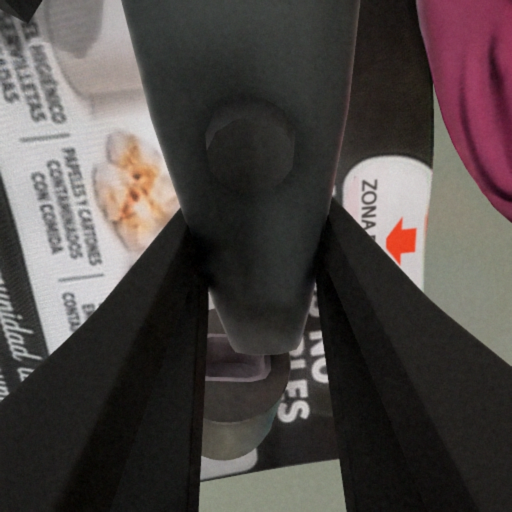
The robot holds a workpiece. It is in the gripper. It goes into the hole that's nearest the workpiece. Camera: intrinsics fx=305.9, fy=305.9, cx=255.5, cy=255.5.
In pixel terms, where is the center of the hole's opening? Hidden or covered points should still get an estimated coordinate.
(229, 356)

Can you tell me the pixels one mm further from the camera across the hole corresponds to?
2.5

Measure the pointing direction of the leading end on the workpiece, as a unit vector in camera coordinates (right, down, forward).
[0.05, 0.60, 0.80]

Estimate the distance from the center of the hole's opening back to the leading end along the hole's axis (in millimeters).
4.9 mm

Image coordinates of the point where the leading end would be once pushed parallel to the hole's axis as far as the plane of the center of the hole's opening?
(264, 348)

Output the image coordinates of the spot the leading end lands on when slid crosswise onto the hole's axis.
(229, 349)

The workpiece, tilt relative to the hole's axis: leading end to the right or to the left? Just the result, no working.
Right

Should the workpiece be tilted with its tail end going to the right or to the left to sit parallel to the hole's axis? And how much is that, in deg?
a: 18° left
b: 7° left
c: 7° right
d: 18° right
c

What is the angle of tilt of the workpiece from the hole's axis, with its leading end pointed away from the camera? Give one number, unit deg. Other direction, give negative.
10

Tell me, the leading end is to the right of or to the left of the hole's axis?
Right

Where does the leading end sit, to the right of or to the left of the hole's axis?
Right

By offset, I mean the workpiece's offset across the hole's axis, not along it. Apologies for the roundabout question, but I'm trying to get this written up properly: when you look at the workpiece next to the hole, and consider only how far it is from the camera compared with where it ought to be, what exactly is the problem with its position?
It's too far from the camera

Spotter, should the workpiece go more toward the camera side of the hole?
Yes
